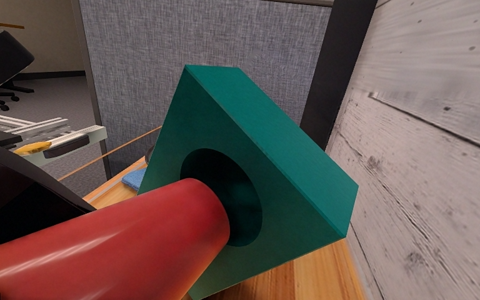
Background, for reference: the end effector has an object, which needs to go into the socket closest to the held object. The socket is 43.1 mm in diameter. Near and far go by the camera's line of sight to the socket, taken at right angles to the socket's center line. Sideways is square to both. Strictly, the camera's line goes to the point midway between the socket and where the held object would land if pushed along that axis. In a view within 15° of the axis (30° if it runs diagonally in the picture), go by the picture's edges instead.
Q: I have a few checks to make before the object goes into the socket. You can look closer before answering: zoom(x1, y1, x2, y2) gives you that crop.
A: zoom(90, 30, 360, 300)
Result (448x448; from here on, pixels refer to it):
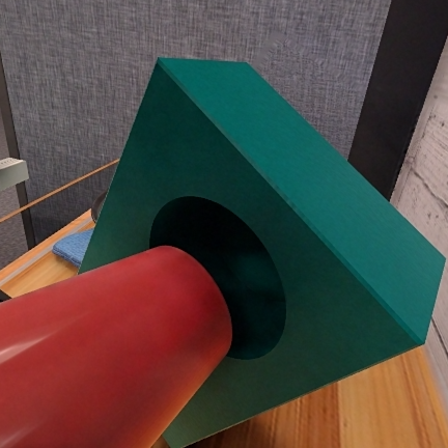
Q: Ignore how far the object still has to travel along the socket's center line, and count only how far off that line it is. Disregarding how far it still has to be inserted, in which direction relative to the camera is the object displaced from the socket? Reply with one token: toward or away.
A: away
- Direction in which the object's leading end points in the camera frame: [0.60, -0.28, 0.75]
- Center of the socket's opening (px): [208, 280]
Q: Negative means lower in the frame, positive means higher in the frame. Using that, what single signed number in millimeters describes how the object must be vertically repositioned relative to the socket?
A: +1.1 mm
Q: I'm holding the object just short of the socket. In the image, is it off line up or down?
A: down
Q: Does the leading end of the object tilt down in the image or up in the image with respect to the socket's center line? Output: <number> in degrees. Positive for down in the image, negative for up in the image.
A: 1
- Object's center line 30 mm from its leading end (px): [67, 385]
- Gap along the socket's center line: 2.3 mm
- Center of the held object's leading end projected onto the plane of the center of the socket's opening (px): [191, 298]
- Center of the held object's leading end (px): [185, 303]
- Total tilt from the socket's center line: 2°
